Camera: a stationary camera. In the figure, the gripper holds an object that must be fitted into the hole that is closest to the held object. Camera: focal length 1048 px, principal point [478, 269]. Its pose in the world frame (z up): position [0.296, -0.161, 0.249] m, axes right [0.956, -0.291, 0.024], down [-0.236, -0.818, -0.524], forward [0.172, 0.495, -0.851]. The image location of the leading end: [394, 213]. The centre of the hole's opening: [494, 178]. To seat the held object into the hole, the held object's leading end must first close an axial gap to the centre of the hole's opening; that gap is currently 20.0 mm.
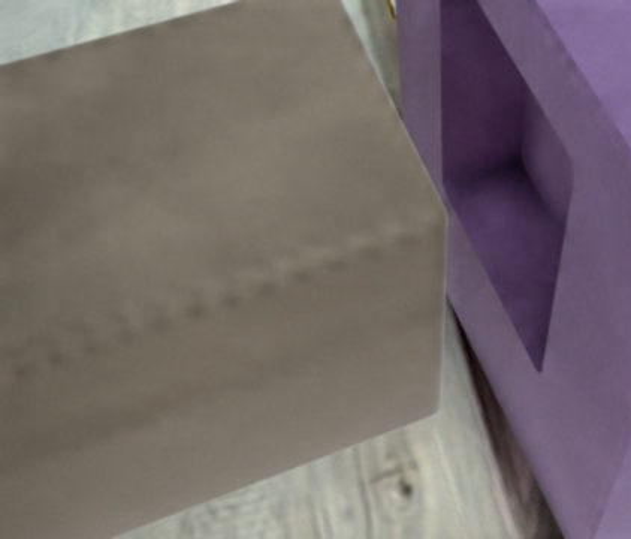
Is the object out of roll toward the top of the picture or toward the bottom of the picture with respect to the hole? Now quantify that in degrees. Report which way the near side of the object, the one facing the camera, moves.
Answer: Down, 1°
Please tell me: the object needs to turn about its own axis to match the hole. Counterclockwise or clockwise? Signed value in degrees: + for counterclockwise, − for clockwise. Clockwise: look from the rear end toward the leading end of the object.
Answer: 1
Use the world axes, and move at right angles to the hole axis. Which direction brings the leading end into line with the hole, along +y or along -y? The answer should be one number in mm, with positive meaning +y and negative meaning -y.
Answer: 2.2
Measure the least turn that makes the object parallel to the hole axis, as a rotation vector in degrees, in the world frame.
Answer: [0, -1, 0]
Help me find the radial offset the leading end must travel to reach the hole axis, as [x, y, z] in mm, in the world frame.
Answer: [-0.3, 2.2, -3.1]
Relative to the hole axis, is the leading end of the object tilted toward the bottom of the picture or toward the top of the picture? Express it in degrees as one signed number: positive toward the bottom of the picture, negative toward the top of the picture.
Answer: 0
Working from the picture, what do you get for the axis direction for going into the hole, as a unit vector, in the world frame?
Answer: [0.99, 0.11, 0.00]
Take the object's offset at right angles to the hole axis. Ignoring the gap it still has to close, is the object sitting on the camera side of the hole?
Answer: Yes
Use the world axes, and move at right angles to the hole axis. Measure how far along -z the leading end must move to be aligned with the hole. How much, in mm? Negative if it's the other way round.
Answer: 3.1
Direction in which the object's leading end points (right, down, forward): [0.92, -0.32, 0.24]
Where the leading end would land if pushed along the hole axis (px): [500, 177]
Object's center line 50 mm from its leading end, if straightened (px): [105, 311]
